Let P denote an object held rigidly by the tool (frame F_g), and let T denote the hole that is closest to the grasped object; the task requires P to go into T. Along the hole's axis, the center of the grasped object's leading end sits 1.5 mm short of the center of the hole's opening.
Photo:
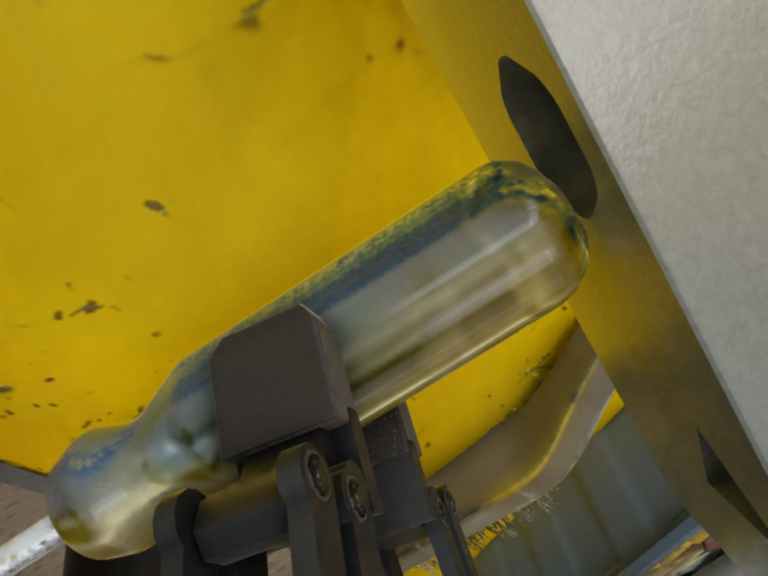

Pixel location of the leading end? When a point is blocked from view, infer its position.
(563, 209)

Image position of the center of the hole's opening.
(544, 140)

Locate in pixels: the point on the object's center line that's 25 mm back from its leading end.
(440, 287)

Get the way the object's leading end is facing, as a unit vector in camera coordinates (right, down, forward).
[0.84, -0.54, -0.09]

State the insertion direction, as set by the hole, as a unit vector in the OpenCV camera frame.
[0.86, -0.51, -0.10]

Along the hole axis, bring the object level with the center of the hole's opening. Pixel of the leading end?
(571, 204)

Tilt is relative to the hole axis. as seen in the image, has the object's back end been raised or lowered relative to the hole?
it's been lowered.

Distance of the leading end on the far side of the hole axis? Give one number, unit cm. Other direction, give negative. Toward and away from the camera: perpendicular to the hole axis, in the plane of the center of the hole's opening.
0.61

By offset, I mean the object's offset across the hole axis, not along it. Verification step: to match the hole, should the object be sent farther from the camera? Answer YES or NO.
NO
